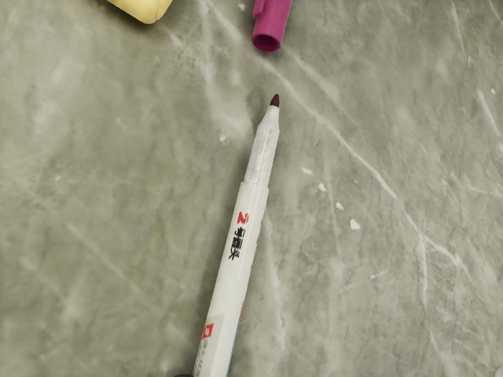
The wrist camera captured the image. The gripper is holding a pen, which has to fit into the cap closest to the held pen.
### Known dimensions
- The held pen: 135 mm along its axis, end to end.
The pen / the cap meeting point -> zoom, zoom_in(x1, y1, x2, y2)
zoom_in(190, 0, 400, 210)
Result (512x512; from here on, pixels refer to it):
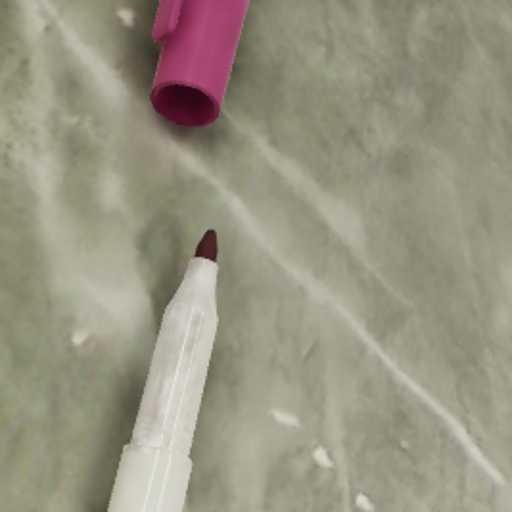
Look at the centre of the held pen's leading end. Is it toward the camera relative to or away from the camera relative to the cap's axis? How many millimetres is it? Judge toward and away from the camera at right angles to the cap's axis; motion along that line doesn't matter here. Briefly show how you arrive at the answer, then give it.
Leading end at (212, 230), cap at (184, 105)
Gap along the axis ≈ 17.6 mm
Pushed straight in, it lands at (236, 125)
Its miss has a component of 6.7 px away from the camera
Scale that way ≈ 4.0 px/mm
Offset = 6.7 / 4.0 = 1.7 mm
Answer: away, 1.7 mm
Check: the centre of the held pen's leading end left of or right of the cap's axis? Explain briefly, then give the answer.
Leading end at (212, 230), cap at (184, 105)
Gap along the axis ≈ 17.6 mm
Pushed straight in, it lands at (236, 125)
Its miss has a component of 55.2 px right
Scale that way ≈ 6.59 px/mm
Offset = 55.2 / 6.59 = 8.4 mm
Answer: right
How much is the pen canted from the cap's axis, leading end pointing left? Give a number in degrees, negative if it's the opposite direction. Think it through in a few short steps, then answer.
Leading end at (212, 230)
30 mm back along its center line: (166, 420)
If it were straight, that would be at (166, 420)
The difference has a component of 0.5 px left
At about 7.01 px/mm, that's 0.5 / 7.01 = 0.1 mm
Its rear end leans asin(0.1 / 30) = 0° that way
Answer: 0
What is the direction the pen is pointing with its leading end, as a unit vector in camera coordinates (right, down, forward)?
[0.23, -0.96, 0.18]
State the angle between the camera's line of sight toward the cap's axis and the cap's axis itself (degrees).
56 degrees
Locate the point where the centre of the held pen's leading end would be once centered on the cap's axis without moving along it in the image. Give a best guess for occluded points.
(158, 211)
